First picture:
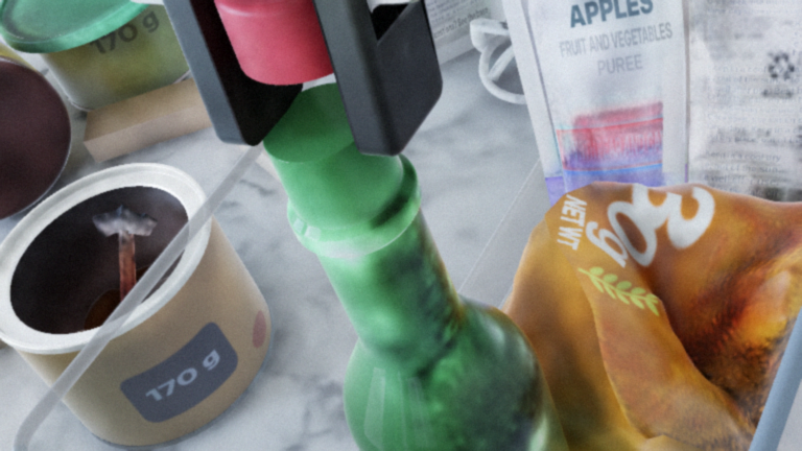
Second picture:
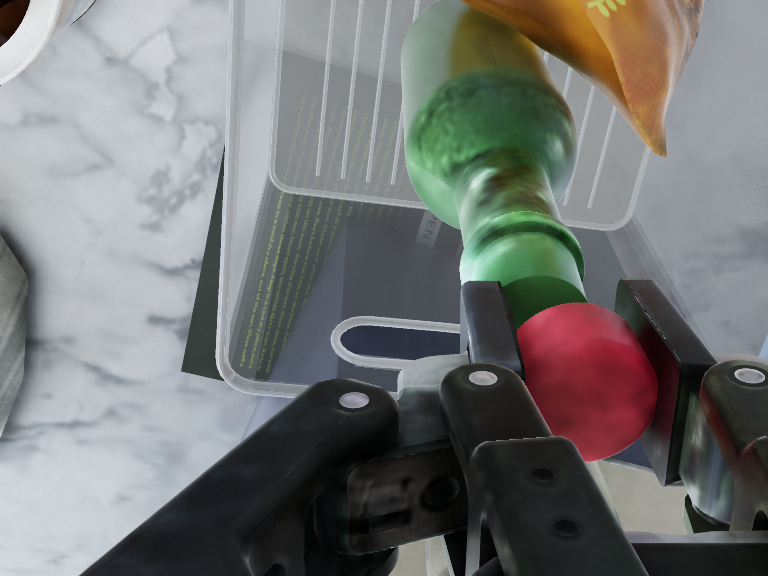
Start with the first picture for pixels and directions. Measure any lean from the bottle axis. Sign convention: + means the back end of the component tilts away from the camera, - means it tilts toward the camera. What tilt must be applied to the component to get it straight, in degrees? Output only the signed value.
-2.3
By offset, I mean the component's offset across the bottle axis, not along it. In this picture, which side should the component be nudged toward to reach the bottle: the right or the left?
It should be nudged toward the left.
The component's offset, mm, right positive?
4.1 mm
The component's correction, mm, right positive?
-4.1 mm
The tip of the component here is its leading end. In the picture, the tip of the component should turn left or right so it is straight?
right
